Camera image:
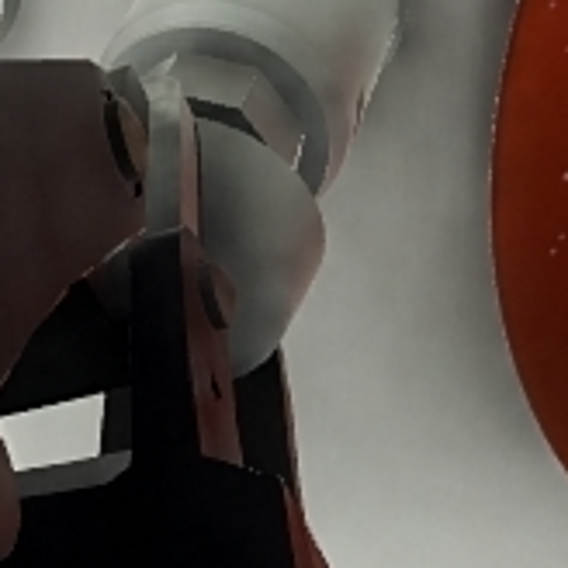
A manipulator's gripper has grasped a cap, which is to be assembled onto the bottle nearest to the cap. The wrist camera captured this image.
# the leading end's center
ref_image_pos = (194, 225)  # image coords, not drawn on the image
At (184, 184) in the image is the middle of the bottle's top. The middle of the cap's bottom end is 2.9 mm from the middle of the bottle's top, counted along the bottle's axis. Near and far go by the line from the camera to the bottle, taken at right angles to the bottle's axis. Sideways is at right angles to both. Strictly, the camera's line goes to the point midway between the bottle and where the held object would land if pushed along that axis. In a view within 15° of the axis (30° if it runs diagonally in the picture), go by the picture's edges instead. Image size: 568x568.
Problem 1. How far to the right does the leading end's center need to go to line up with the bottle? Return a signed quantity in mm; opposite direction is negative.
-3.3
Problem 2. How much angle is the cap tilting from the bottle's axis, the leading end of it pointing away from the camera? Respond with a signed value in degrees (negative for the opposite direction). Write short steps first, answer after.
Leading end at (194, 225)
10 mm back along its center line: (169, 277)
If it were straight, that would be at (172, 271)
The difference has a component of 6.9 px further from the camera
At about 6.68 px/mm, that's 6.9 / 6.68 = 1.0 mm
Its back end leans asin(1.0 / 10) = 6° that way, so its leading end points nearer to the camera
Answer: -6
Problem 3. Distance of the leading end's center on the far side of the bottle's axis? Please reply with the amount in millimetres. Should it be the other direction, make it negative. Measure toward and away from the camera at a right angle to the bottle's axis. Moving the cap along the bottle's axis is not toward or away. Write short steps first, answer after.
Leading end at (194, 225), bottle at (184, 184)
Gap along the axis ≈ 2.9 mm
Pushed straight on, it lands at (200, 212)
Its miss has a component of 18.7 px further from the camera
Scale that way ≈ 6.58 px/mm
Offset = 18.7 / 6.58 = 2.8 mm
Answer: +2.8
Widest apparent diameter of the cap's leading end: 264 px
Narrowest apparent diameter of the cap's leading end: 193 px
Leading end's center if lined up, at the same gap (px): (178, 196)
